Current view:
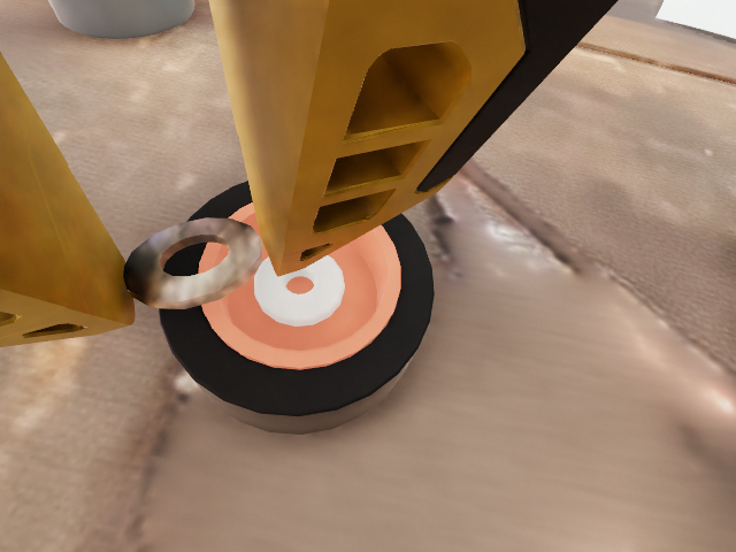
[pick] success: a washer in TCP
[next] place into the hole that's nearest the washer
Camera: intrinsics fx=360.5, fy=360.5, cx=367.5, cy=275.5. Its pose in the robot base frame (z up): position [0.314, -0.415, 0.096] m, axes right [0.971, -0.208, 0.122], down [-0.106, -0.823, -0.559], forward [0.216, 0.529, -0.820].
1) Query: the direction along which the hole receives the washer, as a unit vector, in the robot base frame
[0.00, 0.00, -1.00]

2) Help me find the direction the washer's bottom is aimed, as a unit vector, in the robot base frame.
[0.07, -0.24, -0.97]

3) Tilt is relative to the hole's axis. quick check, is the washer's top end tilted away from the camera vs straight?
yes

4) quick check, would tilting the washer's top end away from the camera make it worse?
yes

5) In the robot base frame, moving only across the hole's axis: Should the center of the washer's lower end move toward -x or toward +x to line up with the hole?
+x

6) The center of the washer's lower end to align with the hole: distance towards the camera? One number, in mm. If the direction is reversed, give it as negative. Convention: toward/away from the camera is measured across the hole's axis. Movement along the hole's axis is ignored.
-2.2

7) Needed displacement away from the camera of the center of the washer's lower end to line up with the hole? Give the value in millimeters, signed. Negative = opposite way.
2.2

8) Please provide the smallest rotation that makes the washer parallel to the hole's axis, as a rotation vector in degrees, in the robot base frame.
[14, 4, 0]

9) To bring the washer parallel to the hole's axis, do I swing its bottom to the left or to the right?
left

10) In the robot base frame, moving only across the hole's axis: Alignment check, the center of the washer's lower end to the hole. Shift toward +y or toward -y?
+y

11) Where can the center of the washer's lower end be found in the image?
(198, 261)

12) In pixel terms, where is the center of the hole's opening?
(302, 265)

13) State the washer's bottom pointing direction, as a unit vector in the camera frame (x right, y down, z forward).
[0.00, 0.73, 0.68]

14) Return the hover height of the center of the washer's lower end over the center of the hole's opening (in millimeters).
11.7 mm

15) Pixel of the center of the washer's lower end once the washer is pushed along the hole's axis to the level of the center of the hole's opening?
(211, 291)

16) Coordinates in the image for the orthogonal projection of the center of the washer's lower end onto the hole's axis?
(301, 234)
